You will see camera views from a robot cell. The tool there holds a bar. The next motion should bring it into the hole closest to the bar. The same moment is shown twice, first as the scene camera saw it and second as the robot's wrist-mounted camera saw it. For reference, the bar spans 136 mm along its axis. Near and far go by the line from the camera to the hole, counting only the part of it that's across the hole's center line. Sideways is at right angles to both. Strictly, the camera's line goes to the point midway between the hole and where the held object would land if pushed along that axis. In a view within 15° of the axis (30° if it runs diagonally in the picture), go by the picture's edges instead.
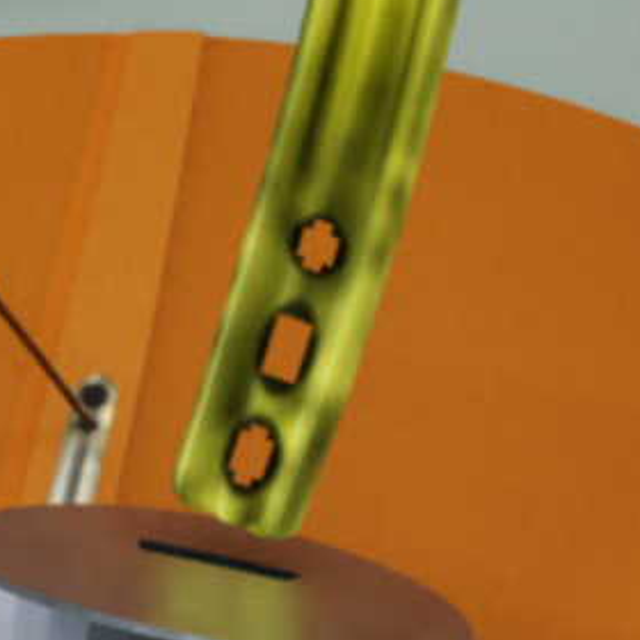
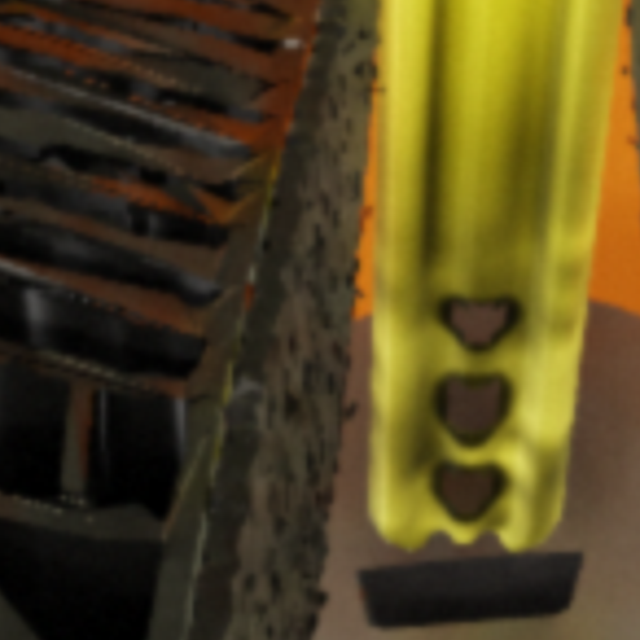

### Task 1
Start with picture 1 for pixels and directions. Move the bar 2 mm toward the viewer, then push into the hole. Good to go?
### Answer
No. Swing the bar's rear end 10.7 deg to the left, pivoting on its leading end. Then make that move, and slide it straight in.
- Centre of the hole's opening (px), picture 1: (216, 559)
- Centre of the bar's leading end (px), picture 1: (227, 521)
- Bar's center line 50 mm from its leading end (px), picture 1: (371, 49)
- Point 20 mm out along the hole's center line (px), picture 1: (244, 352)
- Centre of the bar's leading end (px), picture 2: (464, 539)
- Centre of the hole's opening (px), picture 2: (468, 589)
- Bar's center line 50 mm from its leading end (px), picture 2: (493, 120)
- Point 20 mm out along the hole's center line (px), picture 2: (422, 446)
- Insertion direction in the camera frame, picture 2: [0.10, 0.68, 0.73]
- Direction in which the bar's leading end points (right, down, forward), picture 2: [-0.09, 0.67, 0.73]
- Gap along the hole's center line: 4 mm
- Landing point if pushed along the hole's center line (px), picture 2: (471, 562)
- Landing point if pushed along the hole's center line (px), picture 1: (221, 556)
